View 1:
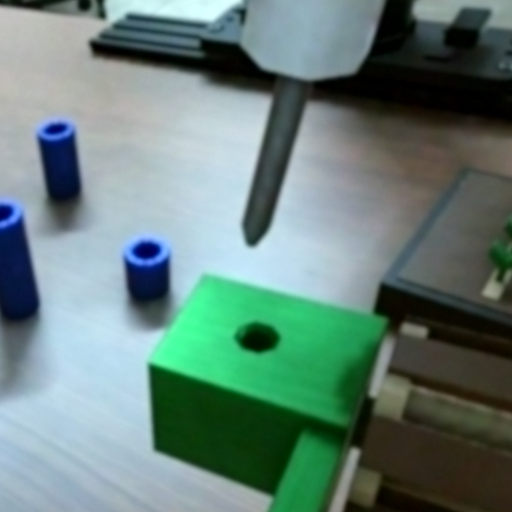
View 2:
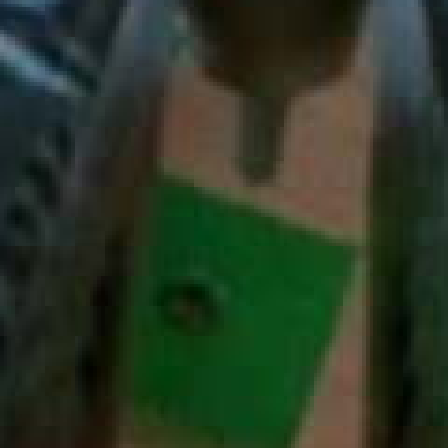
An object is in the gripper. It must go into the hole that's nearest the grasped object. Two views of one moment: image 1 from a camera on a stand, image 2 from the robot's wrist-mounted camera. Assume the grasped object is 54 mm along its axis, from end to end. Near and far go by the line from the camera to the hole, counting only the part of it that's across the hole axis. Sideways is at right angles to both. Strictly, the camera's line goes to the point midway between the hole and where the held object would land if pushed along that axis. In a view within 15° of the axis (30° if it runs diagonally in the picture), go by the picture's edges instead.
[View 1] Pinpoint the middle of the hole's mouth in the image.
[256, 337]
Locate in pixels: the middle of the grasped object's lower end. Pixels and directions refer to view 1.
[250, 245]
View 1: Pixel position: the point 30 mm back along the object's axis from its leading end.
[298, 65]
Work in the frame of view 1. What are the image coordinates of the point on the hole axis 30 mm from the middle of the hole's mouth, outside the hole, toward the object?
[268, 204]
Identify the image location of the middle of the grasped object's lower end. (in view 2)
[256, 180]
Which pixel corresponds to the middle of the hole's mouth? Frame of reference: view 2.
[192, 301]
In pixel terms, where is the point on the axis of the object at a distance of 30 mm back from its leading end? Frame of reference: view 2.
[271, 36]
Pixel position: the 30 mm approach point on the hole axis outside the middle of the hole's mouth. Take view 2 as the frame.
[237, 220]
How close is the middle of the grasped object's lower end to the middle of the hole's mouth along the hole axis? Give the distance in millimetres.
26 mm
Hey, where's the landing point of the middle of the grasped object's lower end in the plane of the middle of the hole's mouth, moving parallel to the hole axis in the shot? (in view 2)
[214, 256]
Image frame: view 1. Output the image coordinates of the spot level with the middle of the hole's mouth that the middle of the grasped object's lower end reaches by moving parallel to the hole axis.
[242, 359]
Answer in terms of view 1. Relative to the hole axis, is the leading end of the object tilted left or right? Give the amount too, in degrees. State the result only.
Left, 8.2 degrees
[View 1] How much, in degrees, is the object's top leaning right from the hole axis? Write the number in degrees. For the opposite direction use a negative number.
8.2
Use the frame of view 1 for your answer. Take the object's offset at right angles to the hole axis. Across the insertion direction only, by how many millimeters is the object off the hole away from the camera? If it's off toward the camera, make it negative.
-6 mm
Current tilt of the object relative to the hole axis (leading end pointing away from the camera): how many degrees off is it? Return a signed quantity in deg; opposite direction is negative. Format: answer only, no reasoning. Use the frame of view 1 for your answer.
2.4
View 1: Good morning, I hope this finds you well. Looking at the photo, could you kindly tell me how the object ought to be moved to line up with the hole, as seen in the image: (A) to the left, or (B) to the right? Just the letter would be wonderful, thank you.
B
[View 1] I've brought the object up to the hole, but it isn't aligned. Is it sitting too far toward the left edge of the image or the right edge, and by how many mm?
The left edge, 2 mm
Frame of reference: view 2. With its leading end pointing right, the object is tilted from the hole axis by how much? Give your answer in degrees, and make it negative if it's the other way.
8.4
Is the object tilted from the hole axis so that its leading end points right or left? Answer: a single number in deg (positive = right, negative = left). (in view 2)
8.4
